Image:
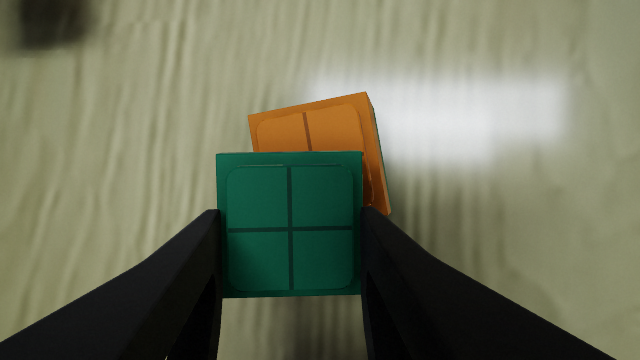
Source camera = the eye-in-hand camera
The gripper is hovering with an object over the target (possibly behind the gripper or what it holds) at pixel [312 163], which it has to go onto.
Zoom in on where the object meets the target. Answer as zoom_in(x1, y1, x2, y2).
zoom_in(120, 20, 460, 360)
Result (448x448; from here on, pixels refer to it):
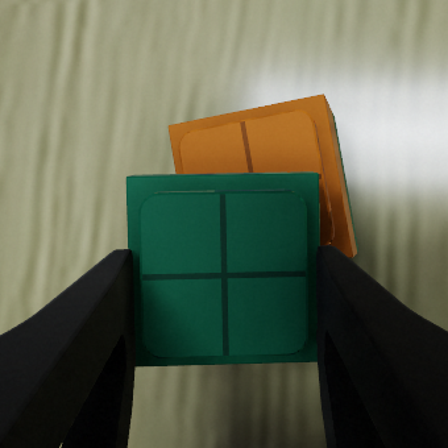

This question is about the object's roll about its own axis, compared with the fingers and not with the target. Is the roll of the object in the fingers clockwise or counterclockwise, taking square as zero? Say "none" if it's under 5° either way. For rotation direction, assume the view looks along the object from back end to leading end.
none

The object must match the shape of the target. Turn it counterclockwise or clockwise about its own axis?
Counterclockwise

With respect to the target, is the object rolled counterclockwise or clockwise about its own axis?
Clockwise

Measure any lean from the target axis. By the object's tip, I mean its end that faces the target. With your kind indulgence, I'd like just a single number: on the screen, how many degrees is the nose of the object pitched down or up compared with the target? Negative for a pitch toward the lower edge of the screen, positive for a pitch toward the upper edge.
+6°

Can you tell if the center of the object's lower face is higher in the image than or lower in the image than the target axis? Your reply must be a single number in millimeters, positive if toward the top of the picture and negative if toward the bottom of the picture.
-13.5

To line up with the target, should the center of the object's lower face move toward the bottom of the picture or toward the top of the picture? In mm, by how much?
13.5 mm up

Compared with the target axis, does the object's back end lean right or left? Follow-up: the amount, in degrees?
12° right

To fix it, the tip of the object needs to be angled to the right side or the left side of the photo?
It needs to be angled to the right side.

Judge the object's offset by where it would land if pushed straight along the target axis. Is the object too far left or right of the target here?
left

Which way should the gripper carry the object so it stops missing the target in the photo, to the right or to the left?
It should carry it to the right.

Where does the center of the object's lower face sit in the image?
(225, 262)

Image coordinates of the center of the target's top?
(254, 188)

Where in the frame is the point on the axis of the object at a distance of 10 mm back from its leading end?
(224, 271)

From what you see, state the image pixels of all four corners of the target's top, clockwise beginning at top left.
(174, 132), (311, 104), (336, 247), (197, 270)

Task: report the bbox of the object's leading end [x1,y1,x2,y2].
[133, 171, 315, 352]

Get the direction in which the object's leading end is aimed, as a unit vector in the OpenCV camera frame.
[-0.04, -0.07, 1.00]

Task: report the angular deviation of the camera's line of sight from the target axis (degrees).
11

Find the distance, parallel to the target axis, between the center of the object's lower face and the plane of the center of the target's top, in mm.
Hard to tell from nearly end-on: roughly 5 to 20 mm. A look from the side would help.

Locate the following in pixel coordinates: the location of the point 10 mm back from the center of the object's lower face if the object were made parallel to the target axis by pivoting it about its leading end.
(212, 265)

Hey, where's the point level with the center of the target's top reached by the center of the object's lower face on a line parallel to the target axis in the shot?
(235, 260)

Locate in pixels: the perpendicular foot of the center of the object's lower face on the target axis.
(245, 186)
